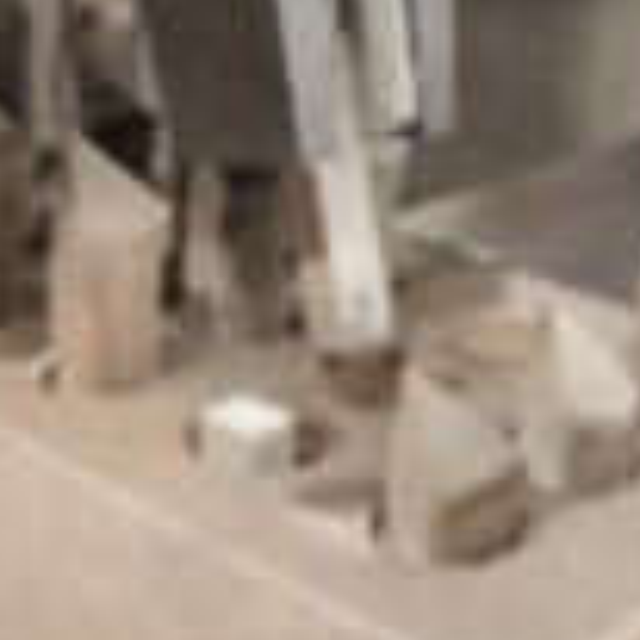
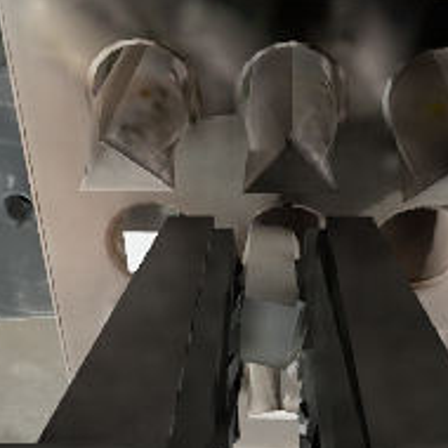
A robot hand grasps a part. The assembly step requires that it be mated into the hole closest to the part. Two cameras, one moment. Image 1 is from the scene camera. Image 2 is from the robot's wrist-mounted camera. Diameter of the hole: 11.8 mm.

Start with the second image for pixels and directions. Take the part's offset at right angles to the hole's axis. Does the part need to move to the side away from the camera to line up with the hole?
Yes
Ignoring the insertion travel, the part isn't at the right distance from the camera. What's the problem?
It's too close to the camera.
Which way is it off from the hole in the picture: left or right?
Left
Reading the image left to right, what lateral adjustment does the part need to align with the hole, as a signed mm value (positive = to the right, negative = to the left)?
+2 mm
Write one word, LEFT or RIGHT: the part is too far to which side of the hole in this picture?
LEFT
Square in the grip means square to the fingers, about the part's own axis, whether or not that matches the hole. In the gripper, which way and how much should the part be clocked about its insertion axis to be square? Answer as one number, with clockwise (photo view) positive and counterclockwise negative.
-13°
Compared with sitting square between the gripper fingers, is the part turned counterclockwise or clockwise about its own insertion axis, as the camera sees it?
Clockwise
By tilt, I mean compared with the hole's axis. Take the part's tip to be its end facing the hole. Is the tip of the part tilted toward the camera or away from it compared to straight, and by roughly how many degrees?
Away from the camera, 17°
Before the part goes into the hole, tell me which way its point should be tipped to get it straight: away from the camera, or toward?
Toward
